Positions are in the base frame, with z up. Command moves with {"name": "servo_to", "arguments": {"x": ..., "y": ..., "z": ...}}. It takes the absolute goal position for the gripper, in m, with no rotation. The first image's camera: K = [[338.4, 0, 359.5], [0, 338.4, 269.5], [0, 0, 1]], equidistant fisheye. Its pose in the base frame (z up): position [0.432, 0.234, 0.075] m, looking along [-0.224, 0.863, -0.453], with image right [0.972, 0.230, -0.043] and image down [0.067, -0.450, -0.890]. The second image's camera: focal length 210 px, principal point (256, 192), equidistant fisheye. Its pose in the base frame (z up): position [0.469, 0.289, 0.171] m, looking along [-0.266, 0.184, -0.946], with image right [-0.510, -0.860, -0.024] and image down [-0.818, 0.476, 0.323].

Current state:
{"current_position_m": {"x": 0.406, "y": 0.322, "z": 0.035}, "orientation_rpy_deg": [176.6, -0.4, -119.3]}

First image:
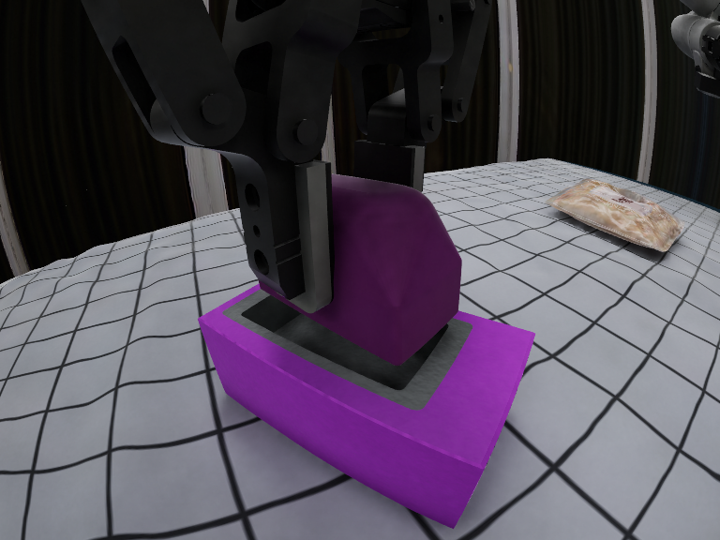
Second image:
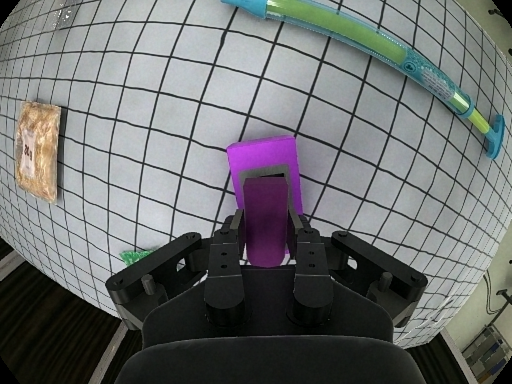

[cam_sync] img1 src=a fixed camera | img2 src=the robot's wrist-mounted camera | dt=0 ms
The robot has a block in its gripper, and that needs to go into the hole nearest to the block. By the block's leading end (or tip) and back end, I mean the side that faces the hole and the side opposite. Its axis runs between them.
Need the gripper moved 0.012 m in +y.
{"name": "servo_to", "arguments": {"x": 0.406, "y": 0.334, "z": 0.035}}
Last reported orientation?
[176.6, -0.4, -119.3]
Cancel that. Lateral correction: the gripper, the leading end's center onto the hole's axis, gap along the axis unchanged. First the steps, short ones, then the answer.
Now at {"x": 0.406, "y": 0.322, "z": 0.035}
Move by {"x": -0.004, "y": -0.003, "z": 0.000}
x: 0.406 - 0.004 = 0.402
y: 0.322 - 0.003 = 0.319
z: 0.035 + 0.000 = 0.035
So: {"name": "servo_to", "arguments": {"x": 0.402, "y": 0.319, "z": 0.035}}
